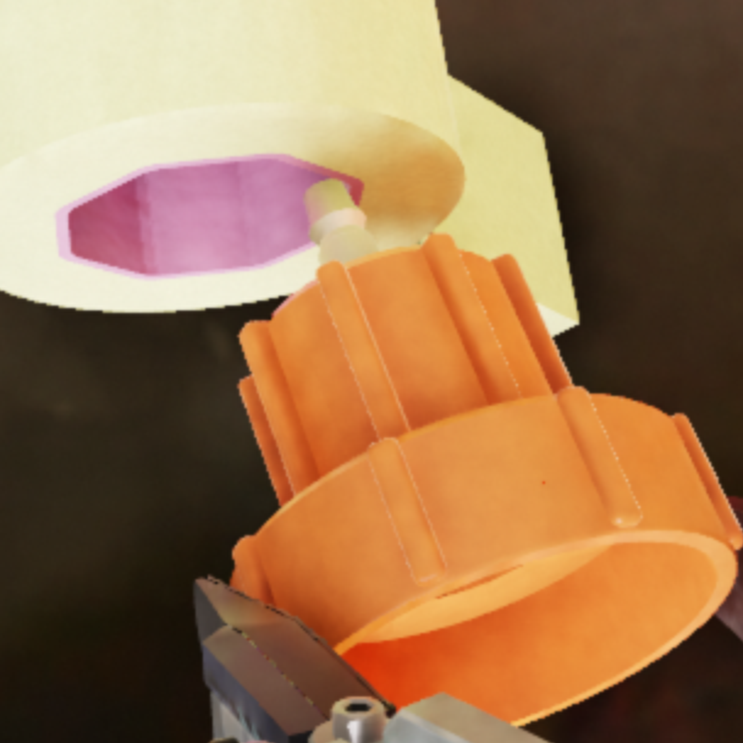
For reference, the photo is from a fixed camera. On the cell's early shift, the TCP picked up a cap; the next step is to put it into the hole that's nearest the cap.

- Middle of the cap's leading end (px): (323, 192)
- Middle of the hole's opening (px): (208, 220)
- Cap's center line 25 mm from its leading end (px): (383, 341)
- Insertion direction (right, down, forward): [-0.11, -0.91, 0.40]
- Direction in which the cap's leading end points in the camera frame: [-0.29, -0.79, 0.54]
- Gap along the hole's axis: 3.0 mm
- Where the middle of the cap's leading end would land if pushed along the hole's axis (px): (320, 172)
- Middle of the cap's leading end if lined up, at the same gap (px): (210, 239)

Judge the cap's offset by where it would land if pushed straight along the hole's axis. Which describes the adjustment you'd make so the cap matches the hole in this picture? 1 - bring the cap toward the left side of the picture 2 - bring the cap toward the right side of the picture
1

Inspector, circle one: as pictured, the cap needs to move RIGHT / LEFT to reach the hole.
Left

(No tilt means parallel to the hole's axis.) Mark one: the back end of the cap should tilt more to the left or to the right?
left

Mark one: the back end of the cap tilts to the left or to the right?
right

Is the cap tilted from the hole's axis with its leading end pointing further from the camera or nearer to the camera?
Further

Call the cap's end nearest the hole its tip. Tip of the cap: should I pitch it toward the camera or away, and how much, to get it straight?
Toward, 9°

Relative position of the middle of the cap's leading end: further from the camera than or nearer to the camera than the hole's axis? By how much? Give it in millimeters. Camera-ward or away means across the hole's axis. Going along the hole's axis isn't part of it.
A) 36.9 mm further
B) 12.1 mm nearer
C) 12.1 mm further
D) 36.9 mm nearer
B
